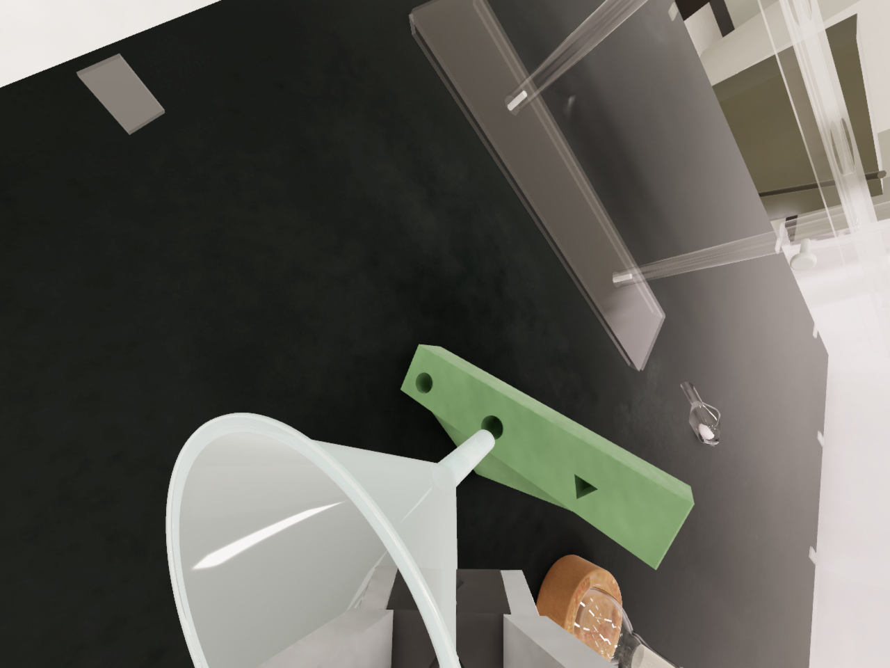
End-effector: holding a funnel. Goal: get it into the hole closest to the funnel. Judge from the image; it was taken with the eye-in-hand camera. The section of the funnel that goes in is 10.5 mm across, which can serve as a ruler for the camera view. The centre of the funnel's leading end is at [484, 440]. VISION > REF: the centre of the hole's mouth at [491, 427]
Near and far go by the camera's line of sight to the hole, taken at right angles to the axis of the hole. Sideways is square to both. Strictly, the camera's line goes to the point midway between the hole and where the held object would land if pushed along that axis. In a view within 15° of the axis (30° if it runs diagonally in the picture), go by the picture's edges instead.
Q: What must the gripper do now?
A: Tilt the funnel's tail end 11° up in the image, pivoting on its leading end. Shift the funnel 4.4 mm up in the image and 1.2 mm away from the camera. Then push it straight in.
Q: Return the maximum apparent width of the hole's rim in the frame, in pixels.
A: 25 px
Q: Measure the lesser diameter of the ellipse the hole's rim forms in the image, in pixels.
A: 21 px
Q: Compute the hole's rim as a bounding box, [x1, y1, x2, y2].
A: [481, 415, 503, 439]
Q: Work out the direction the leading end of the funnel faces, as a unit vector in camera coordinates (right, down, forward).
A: [0.50, -0.09, 0.86]
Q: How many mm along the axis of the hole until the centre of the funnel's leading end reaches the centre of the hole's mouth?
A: 14.1 mm
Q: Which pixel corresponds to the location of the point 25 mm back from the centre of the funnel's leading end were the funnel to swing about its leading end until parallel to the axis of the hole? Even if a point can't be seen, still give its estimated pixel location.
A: [458, 450]
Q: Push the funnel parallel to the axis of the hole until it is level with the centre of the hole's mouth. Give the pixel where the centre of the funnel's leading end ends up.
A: [496, 435]
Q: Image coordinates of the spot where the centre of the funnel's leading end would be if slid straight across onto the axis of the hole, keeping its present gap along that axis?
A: [479, 431]
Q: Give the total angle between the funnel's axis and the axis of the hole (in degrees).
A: 11°
